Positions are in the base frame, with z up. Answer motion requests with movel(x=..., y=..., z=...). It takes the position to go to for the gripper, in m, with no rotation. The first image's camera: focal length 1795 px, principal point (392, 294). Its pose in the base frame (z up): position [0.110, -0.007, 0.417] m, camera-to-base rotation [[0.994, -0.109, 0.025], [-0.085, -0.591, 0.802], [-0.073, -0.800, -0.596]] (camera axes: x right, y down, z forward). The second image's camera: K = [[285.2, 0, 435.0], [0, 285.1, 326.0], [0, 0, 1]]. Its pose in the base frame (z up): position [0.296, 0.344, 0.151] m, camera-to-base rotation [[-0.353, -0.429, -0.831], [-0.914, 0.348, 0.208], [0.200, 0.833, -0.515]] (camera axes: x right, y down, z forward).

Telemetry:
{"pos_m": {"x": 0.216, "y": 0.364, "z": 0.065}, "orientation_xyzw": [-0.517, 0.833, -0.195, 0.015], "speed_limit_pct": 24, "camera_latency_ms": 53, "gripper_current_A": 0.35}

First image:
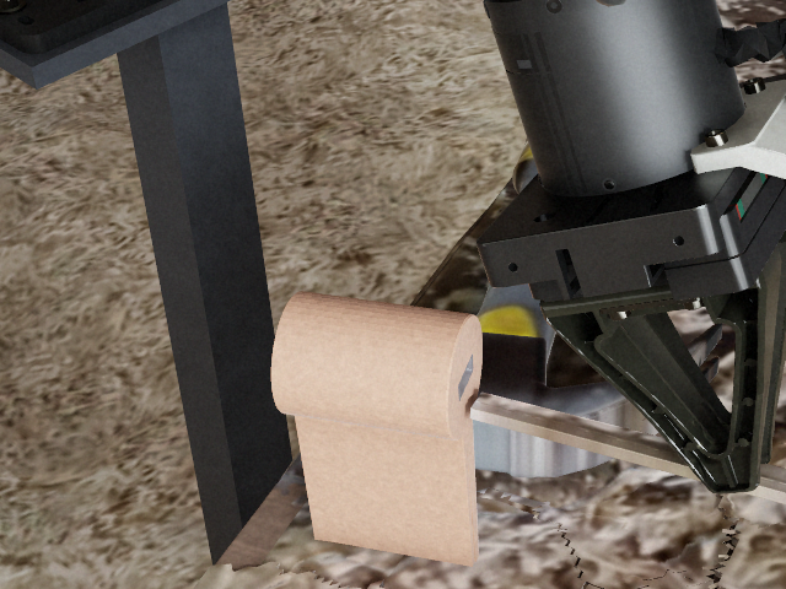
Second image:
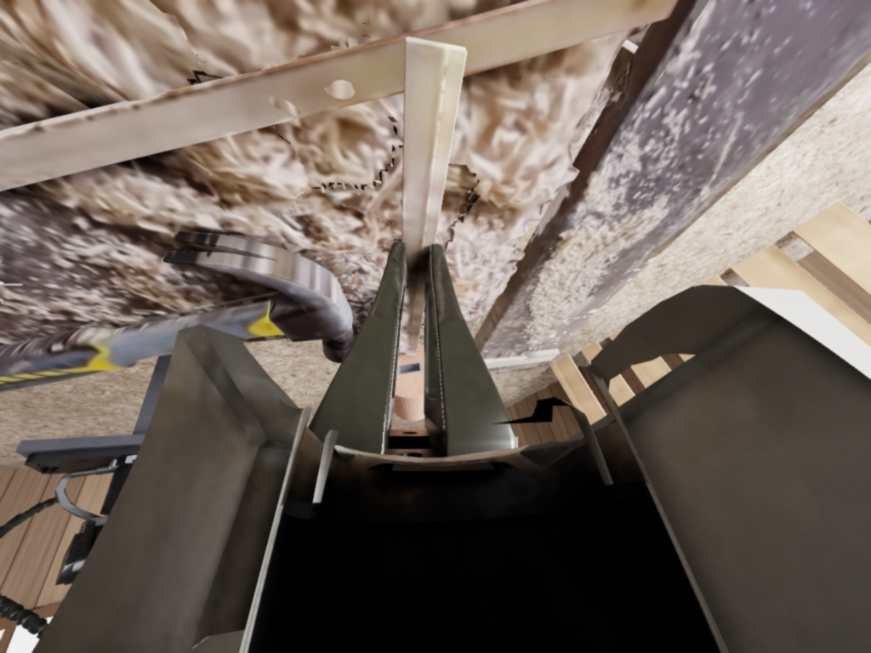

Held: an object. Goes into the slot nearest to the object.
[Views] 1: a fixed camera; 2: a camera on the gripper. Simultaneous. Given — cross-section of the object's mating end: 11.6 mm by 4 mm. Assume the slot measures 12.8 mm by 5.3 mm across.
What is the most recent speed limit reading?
24%
